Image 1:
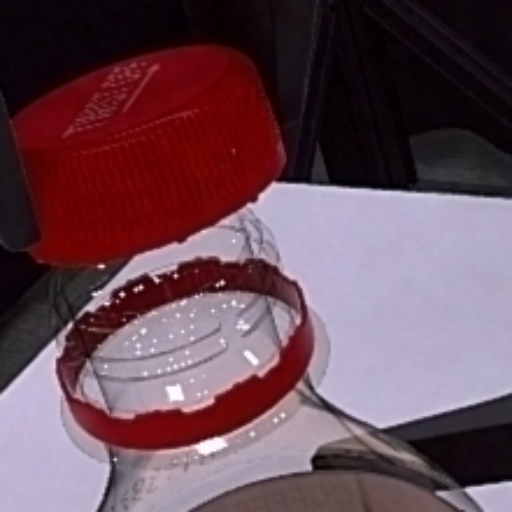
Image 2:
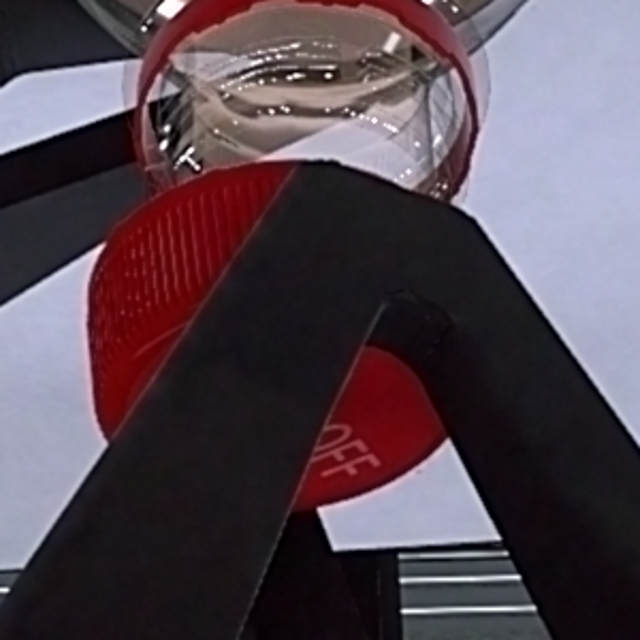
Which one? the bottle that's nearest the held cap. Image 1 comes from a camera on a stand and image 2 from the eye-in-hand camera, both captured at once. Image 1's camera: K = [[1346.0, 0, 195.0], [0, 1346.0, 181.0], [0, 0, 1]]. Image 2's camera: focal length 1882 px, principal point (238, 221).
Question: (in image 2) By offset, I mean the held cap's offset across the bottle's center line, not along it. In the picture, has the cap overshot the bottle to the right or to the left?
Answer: It has overshot to the left.
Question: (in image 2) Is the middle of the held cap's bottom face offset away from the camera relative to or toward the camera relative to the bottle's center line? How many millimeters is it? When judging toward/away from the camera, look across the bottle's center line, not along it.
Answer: 1 mm away
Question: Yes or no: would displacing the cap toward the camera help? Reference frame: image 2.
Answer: Yes
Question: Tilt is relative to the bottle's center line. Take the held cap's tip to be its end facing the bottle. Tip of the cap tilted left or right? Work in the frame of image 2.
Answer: Left
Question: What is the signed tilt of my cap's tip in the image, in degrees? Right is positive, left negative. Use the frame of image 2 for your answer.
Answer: -6°
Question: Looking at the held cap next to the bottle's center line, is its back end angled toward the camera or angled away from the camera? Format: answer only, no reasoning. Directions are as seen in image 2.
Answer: Away
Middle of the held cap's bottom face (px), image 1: (155, 199)
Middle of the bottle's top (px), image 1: (151, 252)
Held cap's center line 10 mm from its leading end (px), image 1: (124, 116)
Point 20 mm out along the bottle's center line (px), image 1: (95, 96)
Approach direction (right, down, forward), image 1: [0.28, 0.84, 0.46]
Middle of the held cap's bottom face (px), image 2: (272, 287)
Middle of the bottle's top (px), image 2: (307, 222)
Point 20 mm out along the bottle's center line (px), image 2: (309, 403)
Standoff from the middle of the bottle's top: 7 mm
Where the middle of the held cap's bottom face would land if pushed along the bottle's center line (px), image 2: (272, 228)
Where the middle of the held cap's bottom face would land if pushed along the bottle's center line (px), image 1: (173, 252)
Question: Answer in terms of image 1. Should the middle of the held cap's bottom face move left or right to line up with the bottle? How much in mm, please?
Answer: 2 mm left
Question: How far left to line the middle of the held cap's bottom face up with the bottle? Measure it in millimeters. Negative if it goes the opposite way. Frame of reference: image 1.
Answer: +2
